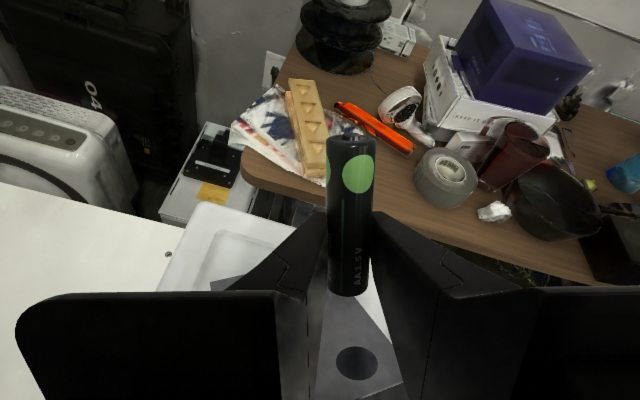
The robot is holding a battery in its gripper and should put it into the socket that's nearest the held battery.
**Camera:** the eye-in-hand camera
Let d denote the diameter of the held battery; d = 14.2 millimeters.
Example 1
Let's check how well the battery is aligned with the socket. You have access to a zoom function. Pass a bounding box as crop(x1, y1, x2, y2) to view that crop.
crop(190, 20, 570, 400)
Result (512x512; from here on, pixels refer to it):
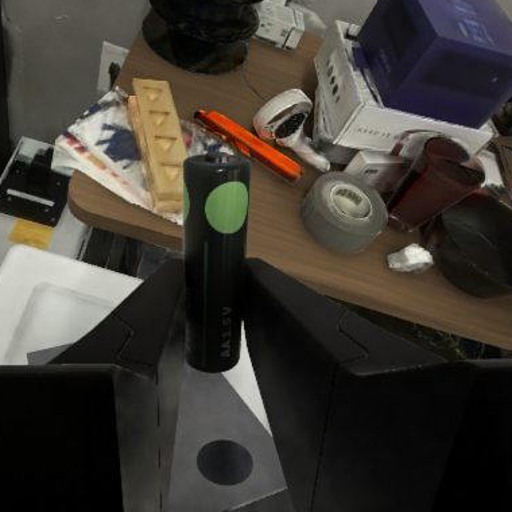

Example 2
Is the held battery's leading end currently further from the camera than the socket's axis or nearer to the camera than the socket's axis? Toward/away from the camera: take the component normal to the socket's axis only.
further

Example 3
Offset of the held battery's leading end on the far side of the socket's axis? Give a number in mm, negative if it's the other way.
3.5

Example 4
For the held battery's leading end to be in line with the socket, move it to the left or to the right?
right
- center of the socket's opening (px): (224, 461)
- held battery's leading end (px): (211, 357)
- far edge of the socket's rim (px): (224, 439)
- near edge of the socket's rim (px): (224, 485)
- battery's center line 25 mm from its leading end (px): (213, 265)
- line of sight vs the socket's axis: 43 degrees
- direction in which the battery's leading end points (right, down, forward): [0.01, 0.93, 0.37]
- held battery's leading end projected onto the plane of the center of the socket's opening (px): (209, 449)
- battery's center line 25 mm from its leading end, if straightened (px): (213, 265)
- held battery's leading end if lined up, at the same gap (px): (228, 366)
